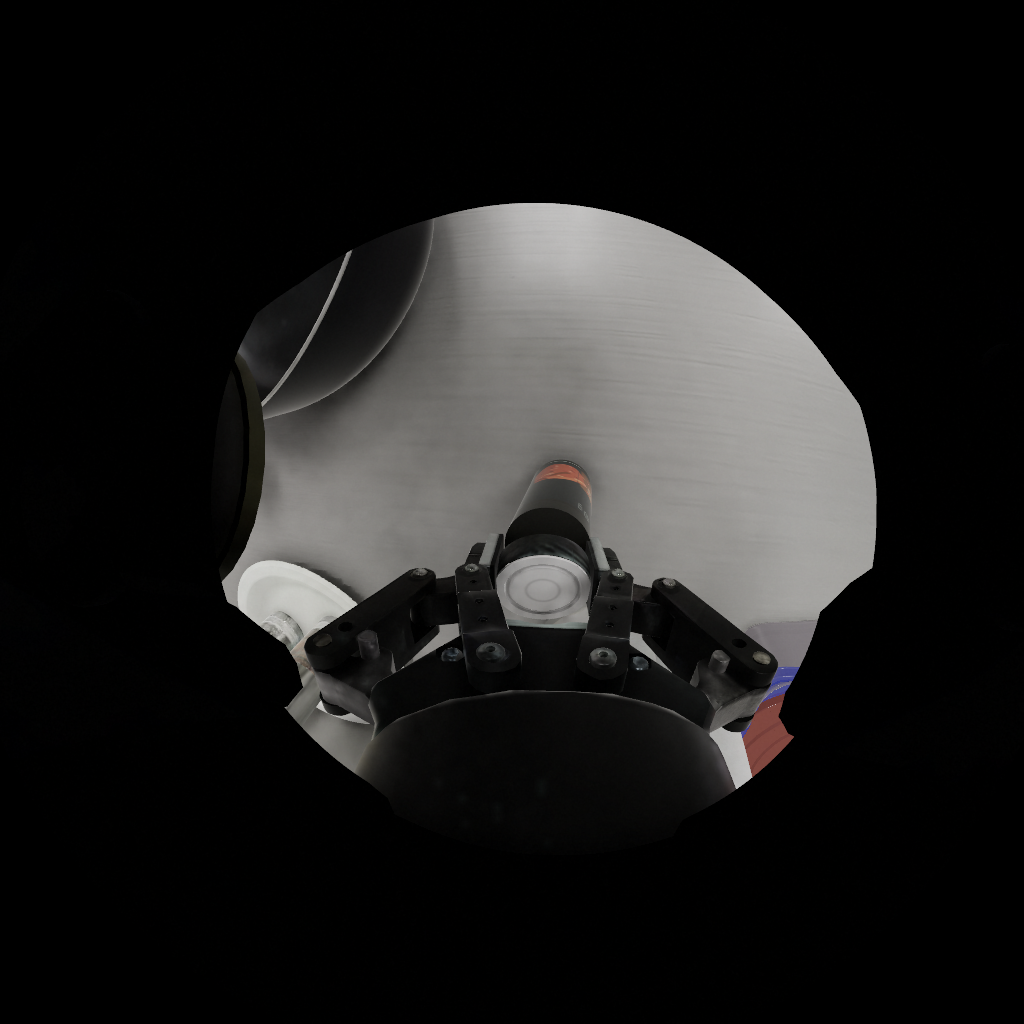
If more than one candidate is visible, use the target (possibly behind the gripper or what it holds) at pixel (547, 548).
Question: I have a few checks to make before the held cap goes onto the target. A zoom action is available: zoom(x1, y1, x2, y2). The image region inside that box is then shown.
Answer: zoom(430, 440, 620, 630)
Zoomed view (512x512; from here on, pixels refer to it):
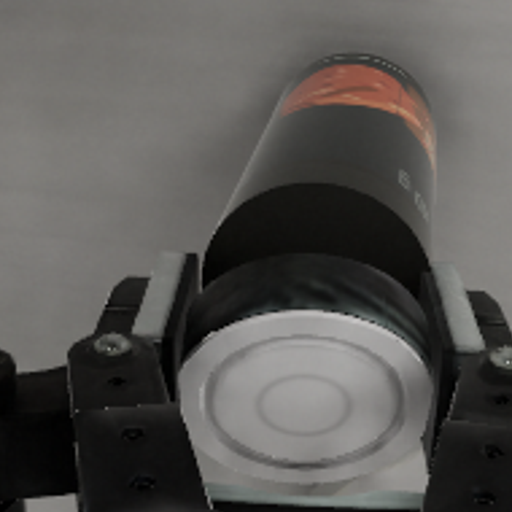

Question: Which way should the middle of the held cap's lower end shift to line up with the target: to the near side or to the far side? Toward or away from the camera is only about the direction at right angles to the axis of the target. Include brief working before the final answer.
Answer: Leading end at (305, 346), target at (316, 292)
Gap along the axis ≈ 12.2 mm
Pushed straight on, it lands at (313, 310)
Its miss has a component of 18.4 px to the far side
Scale that way ≈ 5.14 px/mm
Offset = 18.4 / 5.14 = 3.6 mm
=> near side

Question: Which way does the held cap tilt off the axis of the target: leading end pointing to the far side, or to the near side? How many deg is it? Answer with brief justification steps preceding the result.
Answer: Leading end at (305, 346)
10 mm back along its center line: (304, 393)
If it were straight, that would be at (297, 378)
The difference has a component of 13.7 px to the far side
At about 5.42 px/mm, that's 13.7 / 5.42 = 2.5 mm
Its rear end leans asin(2.5 / 10) = 14° that way, so its leading end points to the near side
=> near side, 14°
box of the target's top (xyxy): [200, 181, 433, 391]
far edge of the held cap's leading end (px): (281, 423)
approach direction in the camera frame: [0.19, -0.37, 0.91]
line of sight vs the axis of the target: 28°
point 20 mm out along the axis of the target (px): (301, 351)
